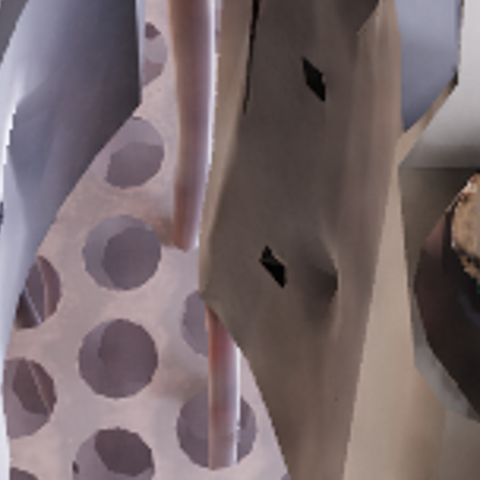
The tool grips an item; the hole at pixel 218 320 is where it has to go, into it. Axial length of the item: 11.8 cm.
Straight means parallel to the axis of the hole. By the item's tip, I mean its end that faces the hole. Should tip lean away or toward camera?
toward
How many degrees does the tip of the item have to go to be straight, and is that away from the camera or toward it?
3°, toward the camera
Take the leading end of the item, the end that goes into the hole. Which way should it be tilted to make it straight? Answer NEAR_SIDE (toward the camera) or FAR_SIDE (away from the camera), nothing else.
NEAR_SIDE
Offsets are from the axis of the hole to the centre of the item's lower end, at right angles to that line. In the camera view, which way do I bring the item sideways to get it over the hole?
To the right
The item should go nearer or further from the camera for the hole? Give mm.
Nearer, 8.2 mm.
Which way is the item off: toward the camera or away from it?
Away from the camera, 8.2 mm.
